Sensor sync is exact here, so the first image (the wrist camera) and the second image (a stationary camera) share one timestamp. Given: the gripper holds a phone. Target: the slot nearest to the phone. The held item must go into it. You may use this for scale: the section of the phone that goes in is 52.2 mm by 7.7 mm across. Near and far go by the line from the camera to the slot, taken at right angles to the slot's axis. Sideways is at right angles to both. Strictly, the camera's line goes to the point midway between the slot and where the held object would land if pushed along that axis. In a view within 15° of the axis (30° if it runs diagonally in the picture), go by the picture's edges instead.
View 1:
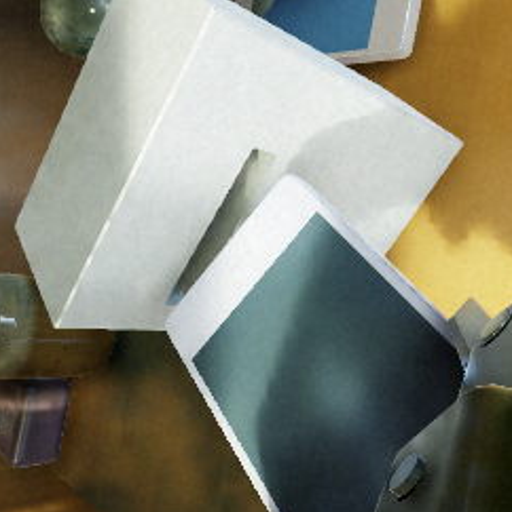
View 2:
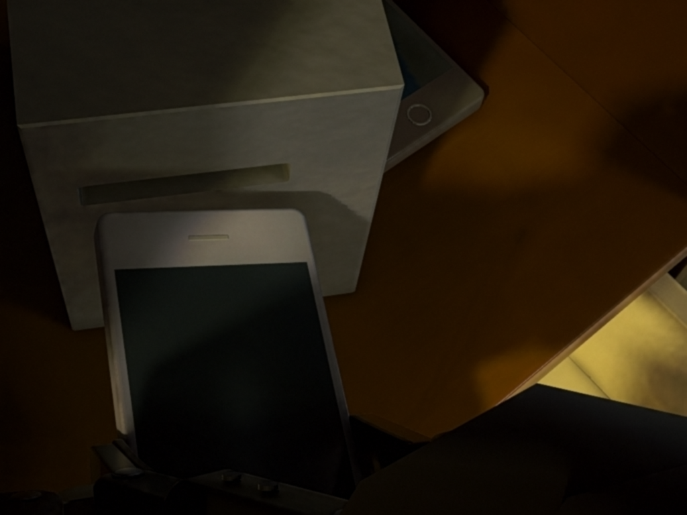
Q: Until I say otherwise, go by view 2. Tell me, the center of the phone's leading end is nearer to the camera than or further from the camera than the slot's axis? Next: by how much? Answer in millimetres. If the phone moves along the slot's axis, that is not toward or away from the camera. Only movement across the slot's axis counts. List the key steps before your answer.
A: View 2: leading end at (201, 215), slot at (186, 184)
View 1: leading end at (231, 250), slot at (219, 232)
Let g be the gap along the axis, d the offset away from view 2's camera, and s the offset to the right in view 2
s ≈ 2.5 mm
In view 2 it looks 8.2 mm out along the axis: 0.85 g + 0.52 d = 8.2
In view 1 it looks -0.2 mm across the axis (right is positive): 0.58 d + 0.81 s = -0.2
Solving: g = 12.0 mm, d = -3.8 mm
So: Nearer, 3.8 mm

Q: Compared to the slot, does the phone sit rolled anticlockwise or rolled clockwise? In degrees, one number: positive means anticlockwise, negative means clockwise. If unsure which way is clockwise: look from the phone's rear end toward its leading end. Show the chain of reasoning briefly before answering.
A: Across its leading end, its midline runs from (98, 216) to (297, 214)
Matched to the slot, that would run from (97, 229) to (301, 202)
So it's rolled about 13° clockwise
So: -13

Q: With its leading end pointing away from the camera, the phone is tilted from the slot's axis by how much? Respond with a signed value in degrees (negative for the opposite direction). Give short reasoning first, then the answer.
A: If it were straight, the phone would be seen about 60° from end-on
It's seen about 60° from end-on
Its rear end leans 60 - 60 = 0°
So: 0
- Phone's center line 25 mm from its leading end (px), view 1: (281, 314)
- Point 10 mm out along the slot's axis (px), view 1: (235, 254)
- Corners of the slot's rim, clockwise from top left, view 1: (253, 146), (278, 155), (189, 306), (163, 304)
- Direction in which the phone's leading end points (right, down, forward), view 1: [-0.53, -0.57, 0.62]
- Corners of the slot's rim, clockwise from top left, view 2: (76, 187), (291, 162), (289, 181), (80, 206)
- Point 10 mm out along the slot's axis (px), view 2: (191, 218)
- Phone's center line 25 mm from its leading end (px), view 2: (217, 305)
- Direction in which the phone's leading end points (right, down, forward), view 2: [-0.21, -0.87, 0.45]
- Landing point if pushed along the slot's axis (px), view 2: (194, 175)
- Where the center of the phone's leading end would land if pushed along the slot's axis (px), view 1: (211, 224)

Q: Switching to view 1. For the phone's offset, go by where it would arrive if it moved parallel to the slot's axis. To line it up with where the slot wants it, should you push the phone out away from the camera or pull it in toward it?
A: Push out

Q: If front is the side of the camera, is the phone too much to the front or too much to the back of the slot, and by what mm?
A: Too much to the front, 4.5 mm.

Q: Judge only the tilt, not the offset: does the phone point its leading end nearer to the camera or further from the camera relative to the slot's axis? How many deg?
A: 0°
